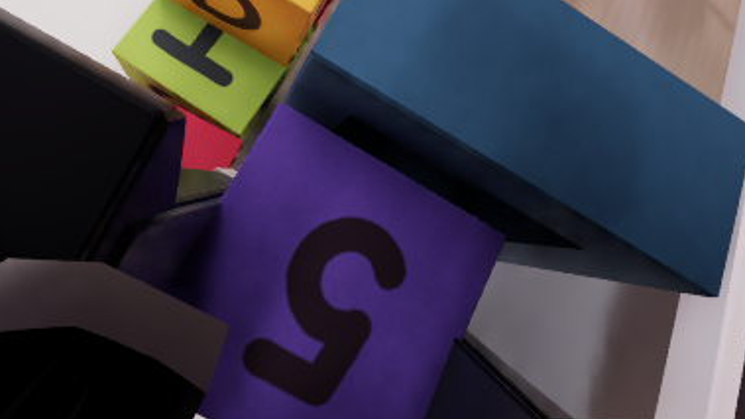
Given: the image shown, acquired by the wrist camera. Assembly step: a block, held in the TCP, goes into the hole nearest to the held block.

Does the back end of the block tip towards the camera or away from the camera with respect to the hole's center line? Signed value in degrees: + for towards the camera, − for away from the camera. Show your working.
Leading end at (363, 172)
50 mm back along its center line: (252, 380)
If it were straight, that would be at (253, 388)
The difference has a component of 4.8 px away from the camera
At about 1.32 px/mm, that's 4.8 / 1.32 = 3.6 mm
Its back end leans asin(3.6 / 50) = 4° that way, so its leading end points towards the camera
Answer: -4
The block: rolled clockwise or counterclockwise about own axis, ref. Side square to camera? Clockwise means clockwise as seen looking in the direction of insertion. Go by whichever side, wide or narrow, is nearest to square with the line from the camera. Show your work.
Across its leading end, its midline runs from (271, 118) to (450, 224)
Square to the camera, that would run from (272, 122) to (459, 225)
So it's rolled about 12° clockwise
Answer: Clockwise
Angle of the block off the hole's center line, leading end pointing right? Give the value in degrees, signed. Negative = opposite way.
1
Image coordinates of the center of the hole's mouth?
(417, 189)
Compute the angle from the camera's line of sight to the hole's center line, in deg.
77°
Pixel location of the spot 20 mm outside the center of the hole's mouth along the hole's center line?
(380, 270)
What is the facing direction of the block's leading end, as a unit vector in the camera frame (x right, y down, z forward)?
[0.48, -0.85, 0.23]
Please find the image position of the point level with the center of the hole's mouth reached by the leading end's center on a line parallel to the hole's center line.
(367, 164)
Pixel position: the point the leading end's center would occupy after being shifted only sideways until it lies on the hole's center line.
(413, 198)
